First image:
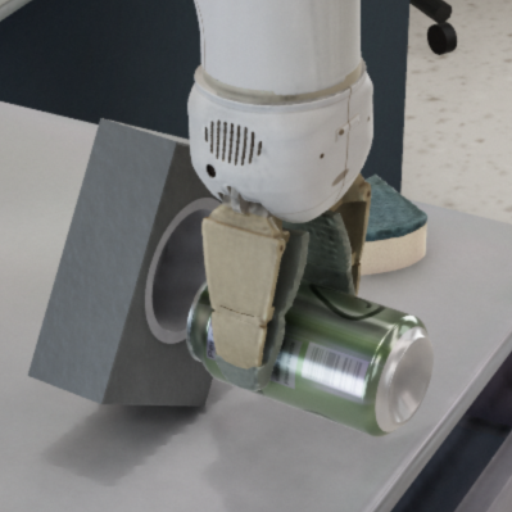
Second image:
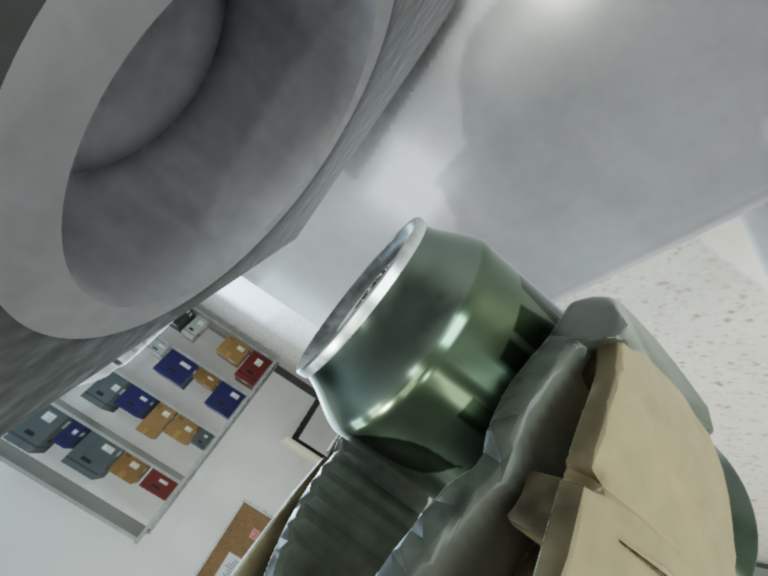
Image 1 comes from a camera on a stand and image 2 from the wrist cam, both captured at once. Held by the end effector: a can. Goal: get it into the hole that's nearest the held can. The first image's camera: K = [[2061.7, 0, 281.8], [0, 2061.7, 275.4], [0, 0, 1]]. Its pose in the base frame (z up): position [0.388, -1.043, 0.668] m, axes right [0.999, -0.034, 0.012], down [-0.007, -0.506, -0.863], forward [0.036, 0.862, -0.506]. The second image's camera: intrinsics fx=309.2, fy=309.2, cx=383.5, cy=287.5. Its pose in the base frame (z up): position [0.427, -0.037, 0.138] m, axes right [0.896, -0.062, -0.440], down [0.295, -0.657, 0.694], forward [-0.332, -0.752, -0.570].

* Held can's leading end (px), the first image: (213, 313)
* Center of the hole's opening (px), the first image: (189, 270)
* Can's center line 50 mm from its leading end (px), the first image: (293, 341)
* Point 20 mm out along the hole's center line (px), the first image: (220, 281)
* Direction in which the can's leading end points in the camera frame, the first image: [-0.84, -0.28, 0.46]
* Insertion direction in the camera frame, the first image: [-0.84, -0.28, 0.46]
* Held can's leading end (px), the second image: (356, 290)
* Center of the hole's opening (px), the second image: (261, 162)
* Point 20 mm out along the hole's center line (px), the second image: (342, 228)
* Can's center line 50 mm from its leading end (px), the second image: (484, 391)
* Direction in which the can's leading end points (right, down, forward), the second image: [-0.77, -0.62, -0.15]
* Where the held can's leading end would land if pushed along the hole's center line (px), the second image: (260, 215)
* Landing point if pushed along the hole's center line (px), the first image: (165, 296)
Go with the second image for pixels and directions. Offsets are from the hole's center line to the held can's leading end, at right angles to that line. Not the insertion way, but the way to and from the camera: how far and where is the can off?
21.9 mm too far from the camera
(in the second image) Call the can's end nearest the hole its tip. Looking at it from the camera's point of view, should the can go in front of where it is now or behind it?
front
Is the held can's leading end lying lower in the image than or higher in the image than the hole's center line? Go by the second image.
Lower
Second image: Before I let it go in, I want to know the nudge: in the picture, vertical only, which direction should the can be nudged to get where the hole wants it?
Up
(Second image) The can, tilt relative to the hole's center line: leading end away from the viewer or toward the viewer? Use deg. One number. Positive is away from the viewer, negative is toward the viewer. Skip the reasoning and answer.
0
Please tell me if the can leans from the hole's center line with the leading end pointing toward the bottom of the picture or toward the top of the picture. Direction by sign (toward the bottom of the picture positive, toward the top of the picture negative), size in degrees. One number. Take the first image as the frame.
0
